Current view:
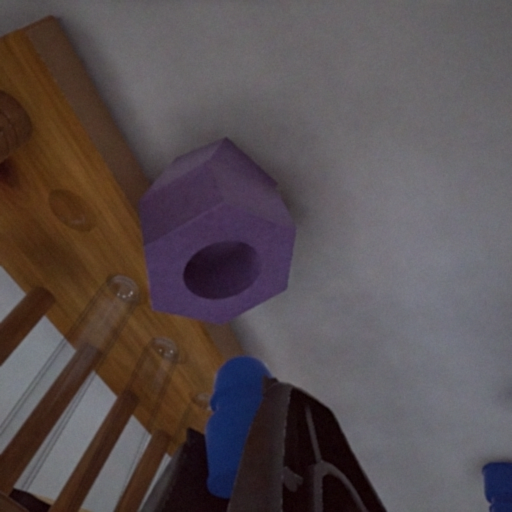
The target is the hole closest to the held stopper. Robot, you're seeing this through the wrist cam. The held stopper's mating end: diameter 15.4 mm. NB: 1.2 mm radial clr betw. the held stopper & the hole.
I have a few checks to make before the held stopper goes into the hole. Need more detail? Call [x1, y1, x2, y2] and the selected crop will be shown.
[60, 170, 360, 470]
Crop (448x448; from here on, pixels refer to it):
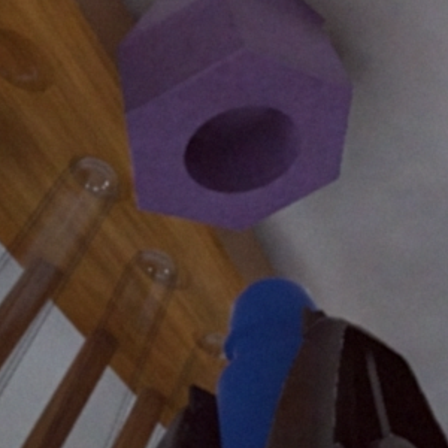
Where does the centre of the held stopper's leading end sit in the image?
[269, 292]
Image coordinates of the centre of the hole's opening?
[243, 151]
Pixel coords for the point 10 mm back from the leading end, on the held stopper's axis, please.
[283, 369]
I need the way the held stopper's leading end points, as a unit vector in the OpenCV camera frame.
[-0.19, -0.70, 0.69]
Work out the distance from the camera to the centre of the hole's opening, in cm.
10.2 cm
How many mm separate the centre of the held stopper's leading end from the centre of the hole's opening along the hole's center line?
24.4 mm
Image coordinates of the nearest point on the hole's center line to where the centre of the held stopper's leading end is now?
[285, 287]
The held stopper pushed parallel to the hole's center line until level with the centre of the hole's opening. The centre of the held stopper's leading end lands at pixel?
[230, 156]
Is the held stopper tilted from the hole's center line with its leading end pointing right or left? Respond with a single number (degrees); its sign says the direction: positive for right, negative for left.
5
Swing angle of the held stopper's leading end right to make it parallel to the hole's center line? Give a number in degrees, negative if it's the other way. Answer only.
-5
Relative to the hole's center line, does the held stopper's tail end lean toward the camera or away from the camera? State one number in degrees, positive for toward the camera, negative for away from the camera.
-2
